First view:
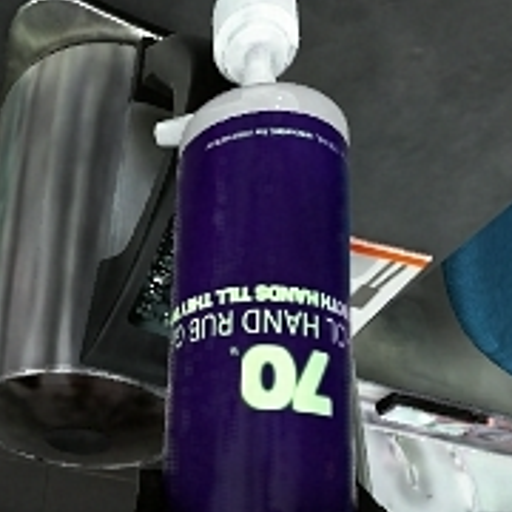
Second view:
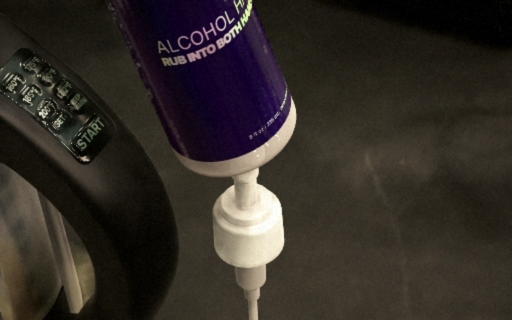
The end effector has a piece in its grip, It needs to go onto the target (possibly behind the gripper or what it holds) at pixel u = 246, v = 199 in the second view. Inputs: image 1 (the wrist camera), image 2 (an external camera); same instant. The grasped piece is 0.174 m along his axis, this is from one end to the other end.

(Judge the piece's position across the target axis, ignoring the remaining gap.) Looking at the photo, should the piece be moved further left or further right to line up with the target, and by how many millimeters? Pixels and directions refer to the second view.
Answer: Further right, 1.6 mm
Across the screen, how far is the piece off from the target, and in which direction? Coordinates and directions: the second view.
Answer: 1.6 mm to the left
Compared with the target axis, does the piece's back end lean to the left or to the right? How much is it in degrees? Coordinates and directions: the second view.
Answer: Left, 14 deg
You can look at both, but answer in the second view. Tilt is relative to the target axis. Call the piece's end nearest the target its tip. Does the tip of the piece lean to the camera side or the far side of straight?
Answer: It leans to the camera side, by 2°.
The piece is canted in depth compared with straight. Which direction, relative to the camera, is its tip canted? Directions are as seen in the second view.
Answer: Toward the camera
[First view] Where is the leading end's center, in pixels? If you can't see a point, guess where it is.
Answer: (261, 134)
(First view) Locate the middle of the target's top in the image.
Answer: (256, 58)
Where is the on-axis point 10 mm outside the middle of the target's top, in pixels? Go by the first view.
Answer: (257, 78)
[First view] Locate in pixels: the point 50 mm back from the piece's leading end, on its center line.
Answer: (258, 293)
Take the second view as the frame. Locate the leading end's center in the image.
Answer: (237, 136)
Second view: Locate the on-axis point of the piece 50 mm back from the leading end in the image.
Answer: (195, 36)
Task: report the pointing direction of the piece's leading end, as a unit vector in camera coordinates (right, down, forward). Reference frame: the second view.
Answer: [0.29, 0.69, 0.66]
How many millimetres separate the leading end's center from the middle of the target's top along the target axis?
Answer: 34.1 mm
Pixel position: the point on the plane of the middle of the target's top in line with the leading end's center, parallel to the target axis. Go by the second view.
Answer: (242, 199)
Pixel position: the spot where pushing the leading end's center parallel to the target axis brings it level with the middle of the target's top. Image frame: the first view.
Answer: (256, 63)
